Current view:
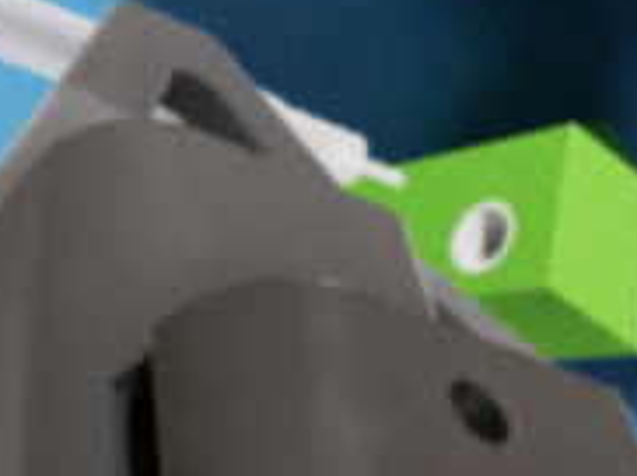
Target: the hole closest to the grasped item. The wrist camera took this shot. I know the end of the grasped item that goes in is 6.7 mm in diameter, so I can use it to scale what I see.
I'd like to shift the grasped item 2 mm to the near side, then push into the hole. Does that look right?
No. That move goes the wrong way. Tilt the grasped item's rear end 11° toward the top of the picture, pivoting on its leading end. Shift the grasped item 2 mm to the far side. Then guide it straight in.

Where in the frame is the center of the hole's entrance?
(481, 236)

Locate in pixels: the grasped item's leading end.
(402, 181)

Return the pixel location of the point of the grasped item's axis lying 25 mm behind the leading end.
(250, 120)

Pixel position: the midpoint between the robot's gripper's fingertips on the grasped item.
(140, 53)

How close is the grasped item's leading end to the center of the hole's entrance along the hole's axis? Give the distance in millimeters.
18 mm

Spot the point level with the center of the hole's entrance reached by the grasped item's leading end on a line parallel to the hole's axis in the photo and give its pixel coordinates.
(491, 243)
